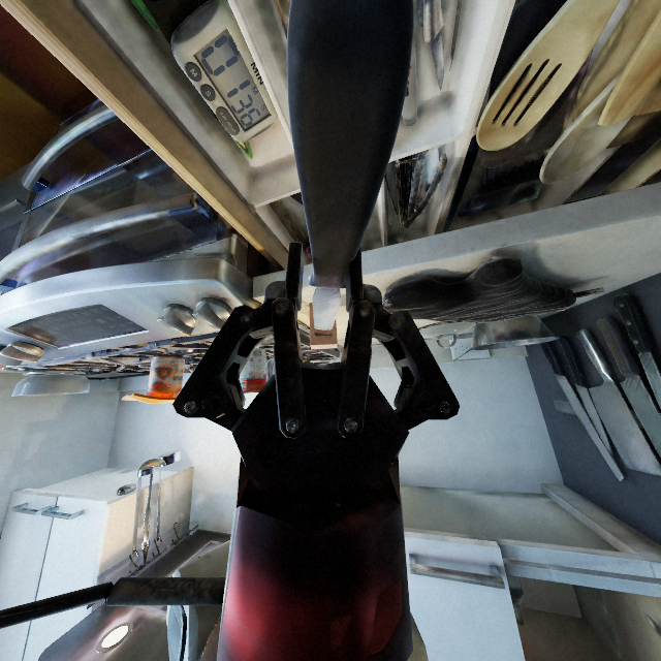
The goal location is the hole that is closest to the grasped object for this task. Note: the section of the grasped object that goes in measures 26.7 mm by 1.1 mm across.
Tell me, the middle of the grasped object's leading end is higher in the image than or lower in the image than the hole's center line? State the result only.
Lower
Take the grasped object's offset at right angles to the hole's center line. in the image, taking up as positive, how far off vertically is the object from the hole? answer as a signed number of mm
-5.5 mm
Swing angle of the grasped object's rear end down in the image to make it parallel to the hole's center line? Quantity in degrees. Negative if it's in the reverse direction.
-1
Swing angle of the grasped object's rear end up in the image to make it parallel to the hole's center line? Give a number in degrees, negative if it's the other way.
1
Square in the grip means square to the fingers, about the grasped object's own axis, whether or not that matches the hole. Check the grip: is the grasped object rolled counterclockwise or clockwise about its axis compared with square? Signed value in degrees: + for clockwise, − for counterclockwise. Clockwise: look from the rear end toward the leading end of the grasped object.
2
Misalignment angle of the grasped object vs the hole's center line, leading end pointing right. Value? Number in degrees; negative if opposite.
-1
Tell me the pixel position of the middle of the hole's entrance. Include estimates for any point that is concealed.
(323, 334)
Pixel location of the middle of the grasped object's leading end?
(323, 329)
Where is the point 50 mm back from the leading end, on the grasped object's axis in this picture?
(324, 320)
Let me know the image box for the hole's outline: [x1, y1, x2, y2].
[314, 332, 332, 336]
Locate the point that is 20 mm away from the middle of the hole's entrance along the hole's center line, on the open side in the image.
(323, 331)
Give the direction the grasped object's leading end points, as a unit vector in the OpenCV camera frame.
[-0.05, 0.24, 0.97]
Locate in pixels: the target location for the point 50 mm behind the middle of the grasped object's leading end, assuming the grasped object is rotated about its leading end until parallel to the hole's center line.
(323, 319)
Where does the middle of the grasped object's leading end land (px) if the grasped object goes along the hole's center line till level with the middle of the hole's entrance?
(323, 337)
